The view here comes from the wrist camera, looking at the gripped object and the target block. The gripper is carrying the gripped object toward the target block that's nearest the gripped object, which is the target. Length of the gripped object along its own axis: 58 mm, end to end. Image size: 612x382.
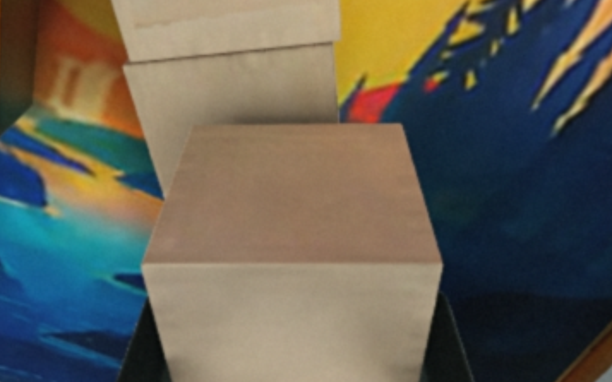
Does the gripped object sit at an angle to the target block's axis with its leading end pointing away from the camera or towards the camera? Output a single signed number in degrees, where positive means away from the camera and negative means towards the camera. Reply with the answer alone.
-1.1

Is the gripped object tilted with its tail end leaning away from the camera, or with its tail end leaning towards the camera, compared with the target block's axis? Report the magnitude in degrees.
Away, 1.1 deg

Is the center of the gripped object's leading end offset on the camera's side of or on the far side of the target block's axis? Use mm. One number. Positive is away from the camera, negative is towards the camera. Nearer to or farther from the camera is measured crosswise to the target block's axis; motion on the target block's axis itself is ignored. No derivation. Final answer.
13.8

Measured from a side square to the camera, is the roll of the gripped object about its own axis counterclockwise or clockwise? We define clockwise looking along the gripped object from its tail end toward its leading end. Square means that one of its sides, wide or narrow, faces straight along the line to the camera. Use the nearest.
Counterclockwise

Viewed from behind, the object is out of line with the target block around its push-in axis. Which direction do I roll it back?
Counterclockwise

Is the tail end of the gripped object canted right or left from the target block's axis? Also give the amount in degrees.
Right, 1.2 deg

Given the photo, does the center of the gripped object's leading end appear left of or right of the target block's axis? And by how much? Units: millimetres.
Right, 18.9 mm

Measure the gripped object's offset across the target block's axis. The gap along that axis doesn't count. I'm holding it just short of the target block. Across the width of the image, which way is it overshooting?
To the right.

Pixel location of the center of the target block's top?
(243, 150)

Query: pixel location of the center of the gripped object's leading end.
(298, 208)

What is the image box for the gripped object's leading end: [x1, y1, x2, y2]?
[191, 122, 402, 276]

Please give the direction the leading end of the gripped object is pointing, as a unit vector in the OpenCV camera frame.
[0.01, -0.62, 0.78]

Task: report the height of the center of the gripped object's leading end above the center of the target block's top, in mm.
6.8 mm

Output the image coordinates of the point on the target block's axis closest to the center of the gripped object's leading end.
(241, 161)

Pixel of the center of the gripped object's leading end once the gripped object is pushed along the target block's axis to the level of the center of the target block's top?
(298, 196)

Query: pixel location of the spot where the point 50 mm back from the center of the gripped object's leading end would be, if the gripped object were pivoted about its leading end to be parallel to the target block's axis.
(291, 329)

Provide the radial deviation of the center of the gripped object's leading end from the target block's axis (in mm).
23.4 mm
